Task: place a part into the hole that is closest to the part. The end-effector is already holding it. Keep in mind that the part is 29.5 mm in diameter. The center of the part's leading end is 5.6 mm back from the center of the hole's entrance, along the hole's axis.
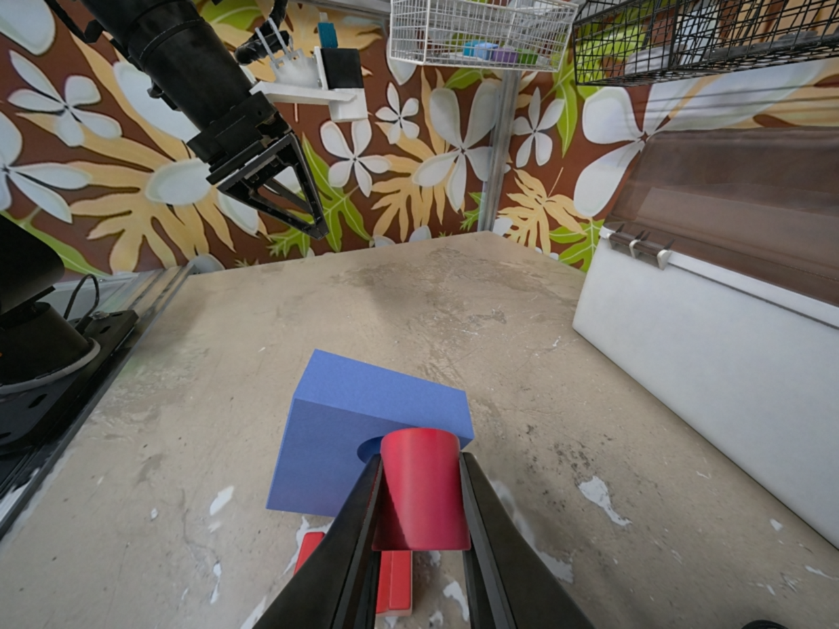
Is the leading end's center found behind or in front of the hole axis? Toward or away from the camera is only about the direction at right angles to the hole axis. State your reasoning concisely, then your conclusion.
Leading end at (420, 440), hole at (392, 454)
Gap along the axis ≈ 5.6 mm
Pushed straight in, it lands at (420, 426)
Its miss has a component of 27.4 px toward the viewer
Scale that way ≈ 1.22 px/mm
Offset = 27.4 / 1.22 = 22.5 mm
So: in front
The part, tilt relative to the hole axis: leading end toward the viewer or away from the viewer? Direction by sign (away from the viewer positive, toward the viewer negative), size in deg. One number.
-11
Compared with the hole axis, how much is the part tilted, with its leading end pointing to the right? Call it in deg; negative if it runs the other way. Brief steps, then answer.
Leading end at (420, 440)
30 mm back along its center line: (421, 548)
If it were straight, that would be at (422, 546)
The difference has a component of 0.1 px to the right
At about 3.43 px/mm, that's 0.1 / 3.43 = 0.0 mm
Its tail end leans asin(0.0 / 30) = 0° that way
So: 0
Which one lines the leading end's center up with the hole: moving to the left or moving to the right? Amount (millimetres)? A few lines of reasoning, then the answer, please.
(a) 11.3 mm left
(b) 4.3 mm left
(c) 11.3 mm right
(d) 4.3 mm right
Leading end at (420, 440), hole at (392, 454)
Gap along the axis ≈ 5.6 mm
Pushed straight in, it lands at (420, 426)
Its miss has a component of 26.6 px to the right
Scale that way ≈ 2.35 px/mm
Offset = 26.6 / 2.35 = 11.3 mm
So: a
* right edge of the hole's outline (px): (427, 454)
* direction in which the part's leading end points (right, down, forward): [-0.01, -0.72, 0.69]
